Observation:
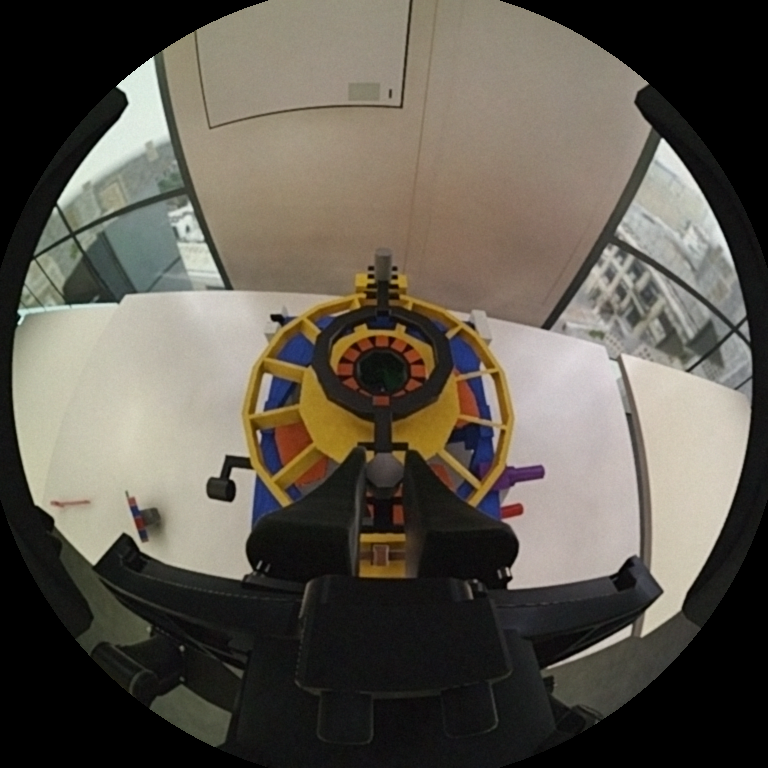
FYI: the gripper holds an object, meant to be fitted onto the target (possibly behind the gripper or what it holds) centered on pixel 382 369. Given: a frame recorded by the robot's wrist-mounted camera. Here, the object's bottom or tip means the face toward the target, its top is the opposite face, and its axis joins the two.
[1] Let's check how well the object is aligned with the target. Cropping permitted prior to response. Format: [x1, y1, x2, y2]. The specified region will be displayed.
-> [140, 250, 520, 630]
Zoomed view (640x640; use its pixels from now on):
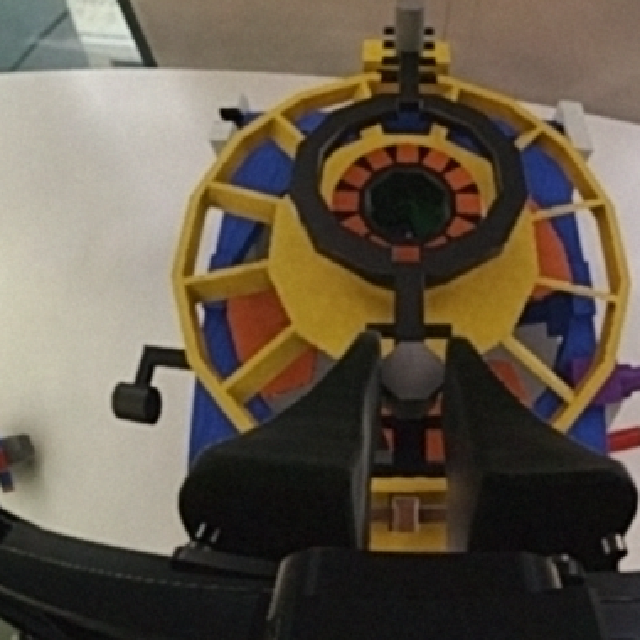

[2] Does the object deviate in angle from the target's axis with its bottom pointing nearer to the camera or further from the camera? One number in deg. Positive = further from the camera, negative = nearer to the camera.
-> -5

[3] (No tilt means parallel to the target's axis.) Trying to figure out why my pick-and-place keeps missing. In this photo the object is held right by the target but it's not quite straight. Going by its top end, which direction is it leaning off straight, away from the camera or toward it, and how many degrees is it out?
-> Away from the camera, 5°

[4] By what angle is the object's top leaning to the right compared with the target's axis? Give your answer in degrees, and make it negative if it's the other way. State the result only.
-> -1

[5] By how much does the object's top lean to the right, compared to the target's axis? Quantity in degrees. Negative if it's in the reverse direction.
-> -1

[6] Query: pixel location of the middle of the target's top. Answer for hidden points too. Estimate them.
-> (407, 201)

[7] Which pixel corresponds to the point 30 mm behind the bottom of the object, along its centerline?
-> (411, 123)

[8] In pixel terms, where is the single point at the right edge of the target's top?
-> (484, 208)

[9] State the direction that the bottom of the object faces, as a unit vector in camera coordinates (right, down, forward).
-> [-0.03, 0.57, 0.82]

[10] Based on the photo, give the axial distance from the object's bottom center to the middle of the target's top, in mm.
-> 15.0 mm

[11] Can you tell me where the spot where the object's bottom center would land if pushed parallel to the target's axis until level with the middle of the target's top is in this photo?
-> (406, 203)

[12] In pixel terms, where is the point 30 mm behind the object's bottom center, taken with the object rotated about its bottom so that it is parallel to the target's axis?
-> (412, 129)

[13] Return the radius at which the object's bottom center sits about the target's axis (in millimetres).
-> 0.8 mm
